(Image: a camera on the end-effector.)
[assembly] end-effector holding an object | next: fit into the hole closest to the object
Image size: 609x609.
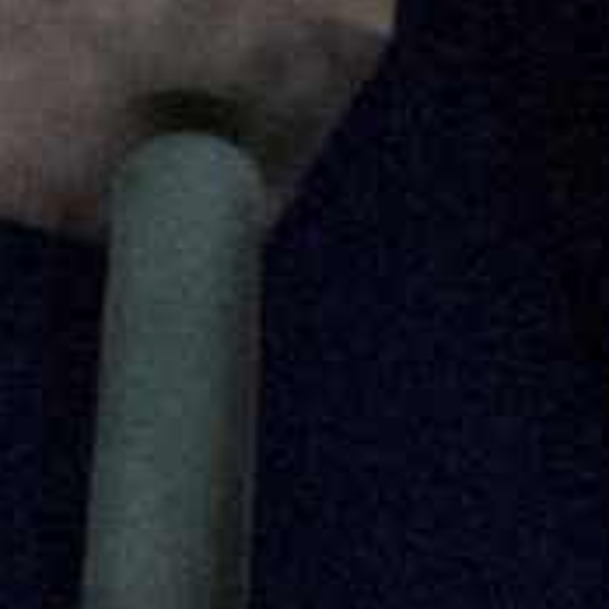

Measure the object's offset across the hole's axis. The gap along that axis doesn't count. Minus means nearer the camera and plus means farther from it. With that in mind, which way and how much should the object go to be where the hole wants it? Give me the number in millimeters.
-2.2 mm

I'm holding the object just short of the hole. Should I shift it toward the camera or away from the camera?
I should shift it toward the camera.

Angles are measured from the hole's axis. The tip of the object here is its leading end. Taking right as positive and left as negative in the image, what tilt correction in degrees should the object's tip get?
7°

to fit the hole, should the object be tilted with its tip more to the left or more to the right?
right

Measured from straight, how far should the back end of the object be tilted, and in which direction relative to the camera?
6°, toward the camera
